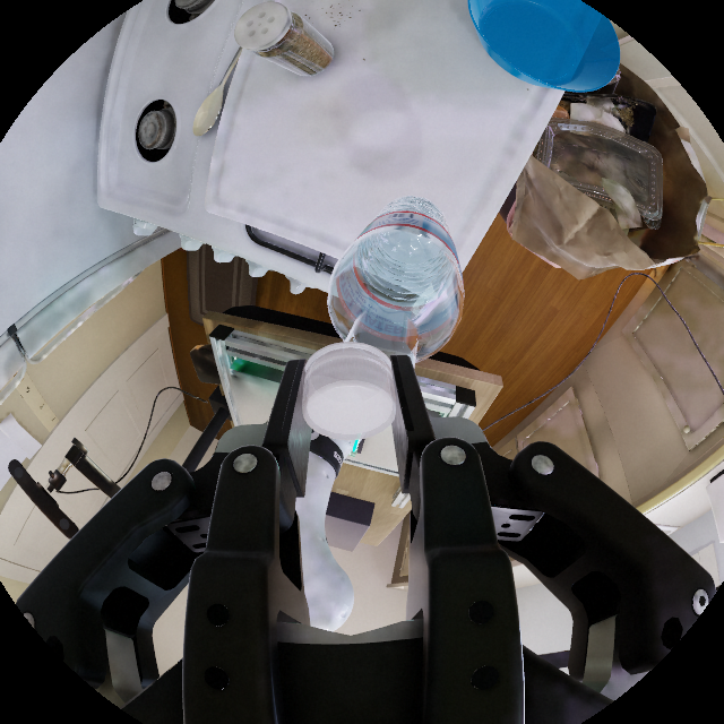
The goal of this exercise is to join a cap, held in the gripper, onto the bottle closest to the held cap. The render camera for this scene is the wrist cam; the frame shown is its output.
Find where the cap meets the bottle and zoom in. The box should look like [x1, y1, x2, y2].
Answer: [250, 250, 450, 450]
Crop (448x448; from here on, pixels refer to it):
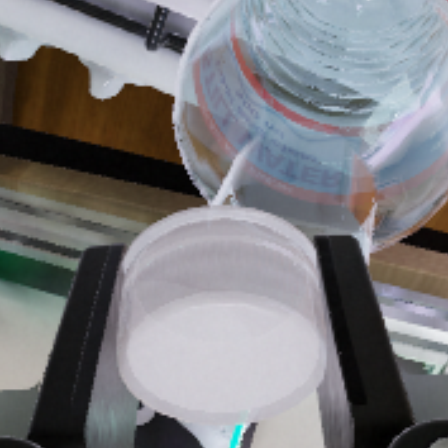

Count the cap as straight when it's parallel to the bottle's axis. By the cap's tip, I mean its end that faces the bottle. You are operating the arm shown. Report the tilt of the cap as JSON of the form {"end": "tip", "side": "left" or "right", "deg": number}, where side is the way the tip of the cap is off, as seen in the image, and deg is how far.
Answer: {"end": "tip", "side": "left", "deg": 15}

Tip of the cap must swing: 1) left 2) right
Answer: 2
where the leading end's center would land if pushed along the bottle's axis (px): (235, 248)
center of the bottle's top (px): (285, 251)
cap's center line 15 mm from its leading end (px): (223, 371)
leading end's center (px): (221, 285)

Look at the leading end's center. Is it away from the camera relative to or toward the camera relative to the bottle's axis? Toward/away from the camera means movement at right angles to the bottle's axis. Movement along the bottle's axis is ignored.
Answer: away

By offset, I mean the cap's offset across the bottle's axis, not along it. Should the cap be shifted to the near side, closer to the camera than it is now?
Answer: Yes
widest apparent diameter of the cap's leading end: 203 px
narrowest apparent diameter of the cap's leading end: 146 px
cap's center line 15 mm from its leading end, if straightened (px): (191, 366)
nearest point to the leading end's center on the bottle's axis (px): (274, 289)
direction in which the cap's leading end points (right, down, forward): [-0.05, -0.66, 0.75]
